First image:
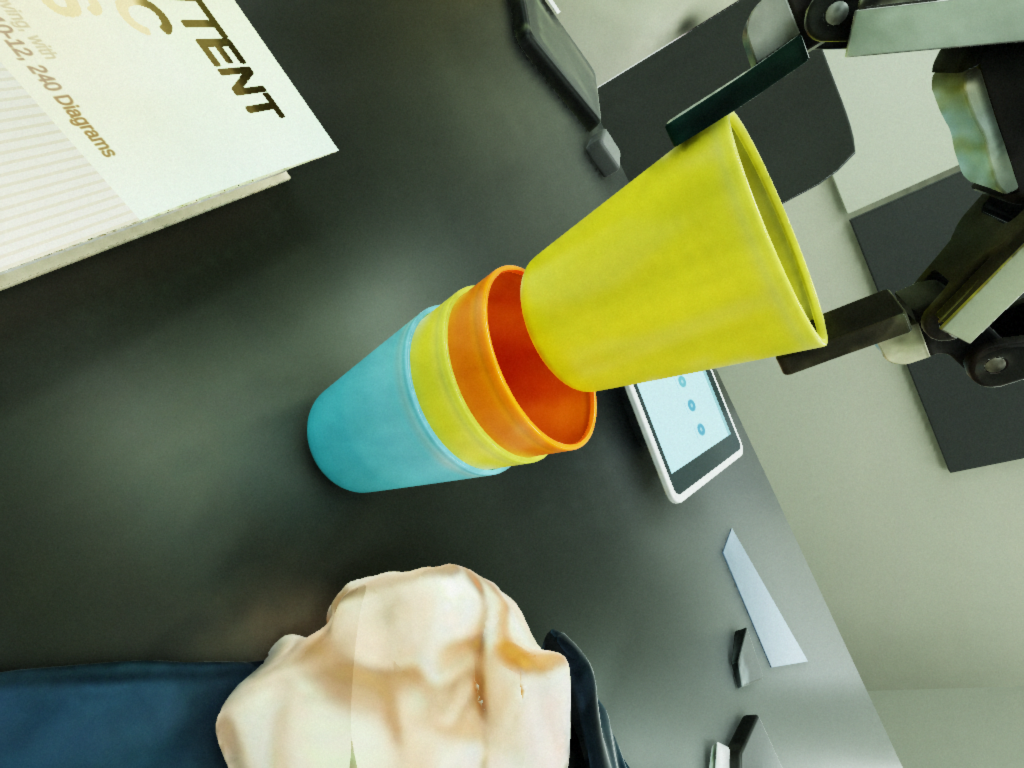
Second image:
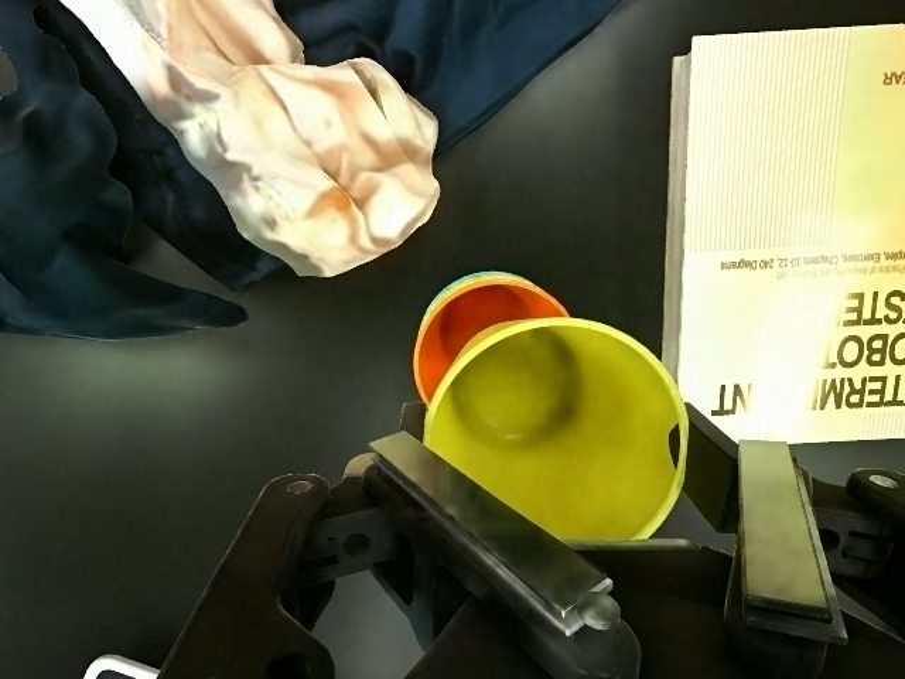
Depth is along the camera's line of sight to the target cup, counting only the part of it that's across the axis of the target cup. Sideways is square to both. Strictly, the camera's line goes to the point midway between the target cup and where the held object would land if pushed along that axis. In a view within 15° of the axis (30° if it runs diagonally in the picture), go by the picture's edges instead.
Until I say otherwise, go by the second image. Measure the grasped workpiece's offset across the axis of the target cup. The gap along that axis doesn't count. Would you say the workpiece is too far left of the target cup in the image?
No

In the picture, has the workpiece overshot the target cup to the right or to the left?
It has overshot to the right.

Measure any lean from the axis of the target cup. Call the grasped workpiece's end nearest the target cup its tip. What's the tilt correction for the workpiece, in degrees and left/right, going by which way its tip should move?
2° right

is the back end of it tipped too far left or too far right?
right

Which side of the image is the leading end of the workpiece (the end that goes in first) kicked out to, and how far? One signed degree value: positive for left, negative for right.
2°

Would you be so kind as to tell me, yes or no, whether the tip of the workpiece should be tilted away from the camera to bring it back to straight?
No

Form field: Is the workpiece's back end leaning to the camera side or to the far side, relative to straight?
The back end leans 3° to the camera side.

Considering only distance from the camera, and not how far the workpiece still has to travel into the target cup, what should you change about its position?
Move it closer to the camera

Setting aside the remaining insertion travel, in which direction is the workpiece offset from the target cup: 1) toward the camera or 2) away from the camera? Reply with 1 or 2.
2
